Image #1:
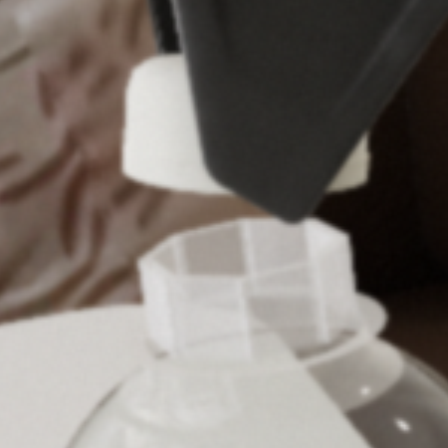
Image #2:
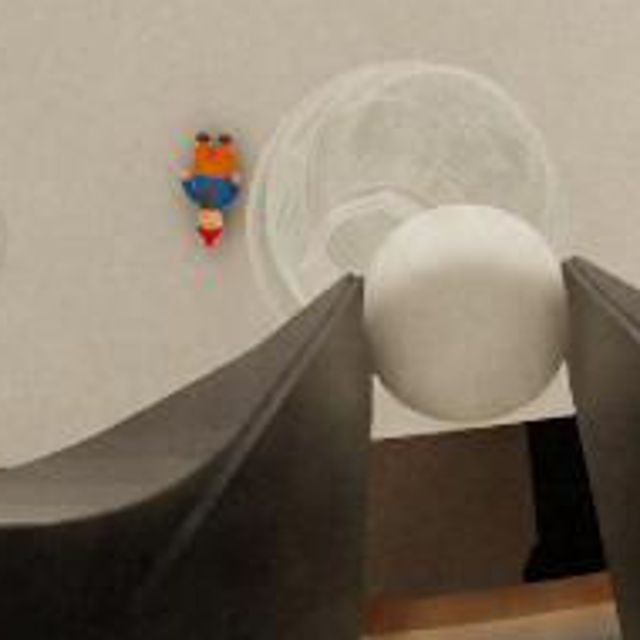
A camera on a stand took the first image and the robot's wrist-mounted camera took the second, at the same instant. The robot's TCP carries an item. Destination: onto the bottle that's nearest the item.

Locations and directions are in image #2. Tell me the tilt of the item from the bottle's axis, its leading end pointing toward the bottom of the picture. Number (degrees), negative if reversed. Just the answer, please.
-9

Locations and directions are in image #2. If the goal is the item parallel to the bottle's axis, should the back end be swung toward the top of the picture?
Yes

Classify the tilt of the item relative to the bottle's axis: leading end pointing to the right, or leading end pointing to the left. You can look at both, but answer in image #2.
Left

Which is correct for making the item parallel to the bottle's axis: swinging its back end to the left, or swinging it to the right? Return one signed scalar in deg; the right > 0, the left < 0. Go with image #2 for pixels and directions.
-4

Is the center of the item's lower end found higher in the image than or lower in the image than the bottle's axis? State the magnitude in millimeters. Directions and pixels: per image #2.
2 mm lower

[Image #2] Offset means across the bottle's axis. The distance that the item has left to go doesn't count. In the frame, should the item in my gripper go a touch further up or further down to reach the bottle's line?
up

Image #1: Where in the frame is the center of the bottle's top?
[241, 248]

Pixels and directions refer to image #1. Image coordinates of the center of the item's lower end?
[244, 172]

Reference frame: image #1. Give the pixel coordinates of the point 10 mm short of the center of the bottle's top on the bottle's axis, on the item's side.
[230, 162]

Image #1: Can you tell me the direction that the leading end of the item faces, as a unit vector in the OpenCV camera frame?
[-0.01, 0.98, 0.18]

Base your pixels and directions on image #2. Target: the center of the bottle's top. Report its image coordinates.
[376, 276]

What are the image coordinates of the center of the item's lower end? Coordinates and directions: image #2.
[464, 300]

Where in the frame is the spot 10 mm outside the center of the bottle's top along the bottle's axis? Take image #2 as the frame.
[367, 293]

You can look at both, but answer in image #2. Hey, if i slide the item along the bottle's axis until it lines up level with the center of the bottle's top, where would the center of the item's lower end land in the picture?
[465, 290]

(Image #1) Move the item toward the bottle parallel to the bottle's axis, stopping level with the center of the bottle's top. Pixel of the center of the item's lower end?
[249, 214]
